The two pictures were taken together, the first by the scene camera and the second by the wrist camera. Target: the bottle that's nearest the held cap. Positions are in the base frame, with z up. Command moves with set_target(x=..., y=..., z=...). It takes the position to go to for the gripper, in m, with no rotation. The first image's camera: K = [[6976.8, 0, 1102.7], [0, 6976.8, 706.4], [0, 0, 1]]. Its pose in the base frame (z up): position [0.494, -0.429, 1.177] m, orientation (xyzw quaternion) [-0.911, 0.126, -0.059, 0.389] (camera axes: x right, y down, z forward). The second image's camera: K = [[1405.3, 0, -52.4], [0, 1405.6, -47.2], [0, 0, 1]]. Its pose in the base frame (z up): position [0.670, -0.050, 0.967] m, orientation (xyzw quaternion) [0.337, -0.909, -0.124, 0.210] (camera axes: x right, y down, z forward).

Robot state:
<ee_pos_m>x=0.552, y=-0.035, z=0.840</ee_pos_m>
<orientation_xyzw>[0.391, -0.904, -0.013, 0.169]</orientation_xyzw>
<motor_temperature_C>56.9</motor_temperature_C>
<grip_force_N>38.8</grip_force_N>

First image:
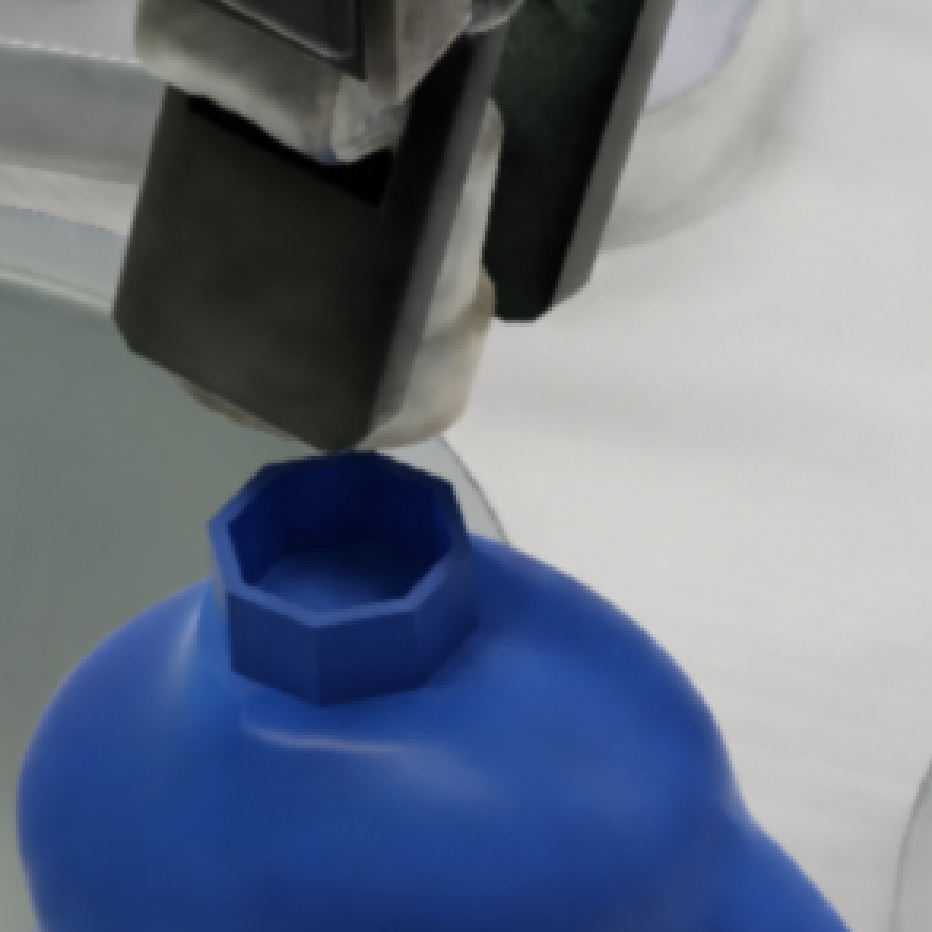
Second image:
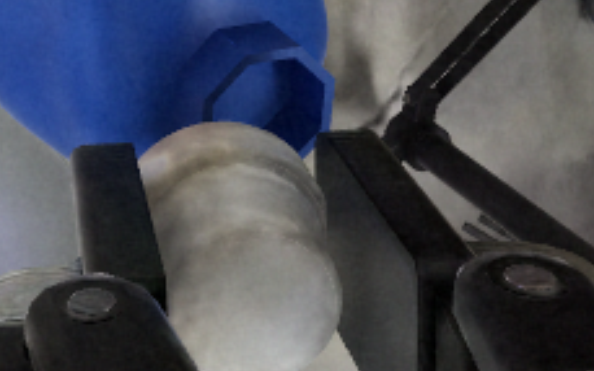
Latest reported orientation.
[0.391, -0.904, -0.013, 0.169]
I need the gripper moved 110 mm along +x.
set_target(x=0.662, y=-0.035, z=0.840)
